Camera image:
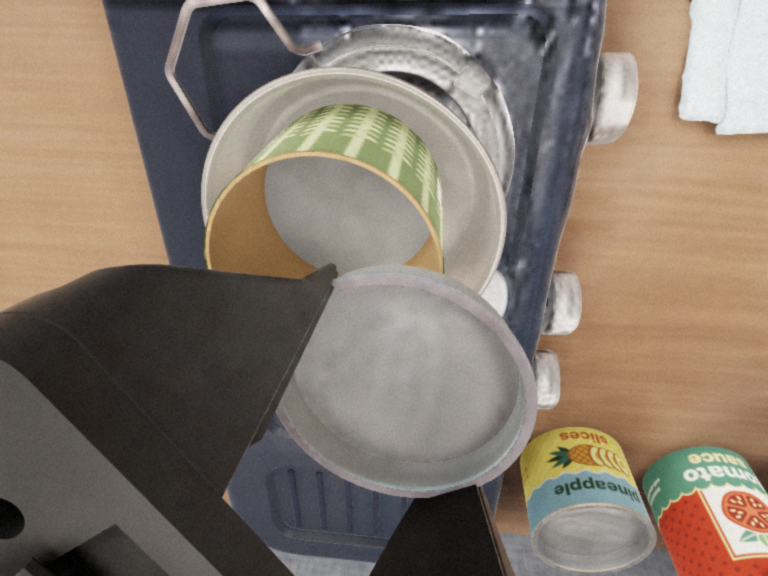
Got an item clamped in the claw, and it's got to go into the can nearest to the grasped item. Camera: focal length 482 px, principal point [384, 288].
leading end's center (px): [401, 371]
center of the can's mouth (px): [322, 271]
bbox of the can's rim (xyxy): [210, 156, 439, 361]
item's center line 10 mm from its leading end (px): [394, 396]
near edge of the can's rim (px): [342, 159]
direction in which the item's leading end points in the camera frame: [0.21, -0.43, 0.88]
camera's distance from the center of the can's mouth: 12.7 cm
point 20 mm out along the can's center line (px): [304, 314]
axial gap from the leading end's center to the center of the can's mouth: 15.0 mm
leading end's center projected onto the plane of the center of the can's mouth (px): [405, 335]

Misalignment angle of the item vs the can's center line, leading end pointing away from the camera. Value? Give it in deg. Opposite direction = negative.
+4

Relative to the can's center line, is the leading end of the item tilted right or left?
right

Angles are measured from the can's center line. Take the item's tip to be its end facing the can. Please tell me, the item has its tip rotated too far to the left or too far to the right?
Too far to the right.

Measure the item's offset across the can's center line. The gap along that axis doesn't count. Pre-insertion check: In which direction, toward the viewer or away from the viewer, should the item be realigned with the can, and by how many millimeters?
Toward the viewer, 14.0 mm

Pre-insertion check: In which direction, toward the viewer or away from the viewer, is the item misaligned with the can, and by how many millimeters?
Away from the viewer, 14.0 mm
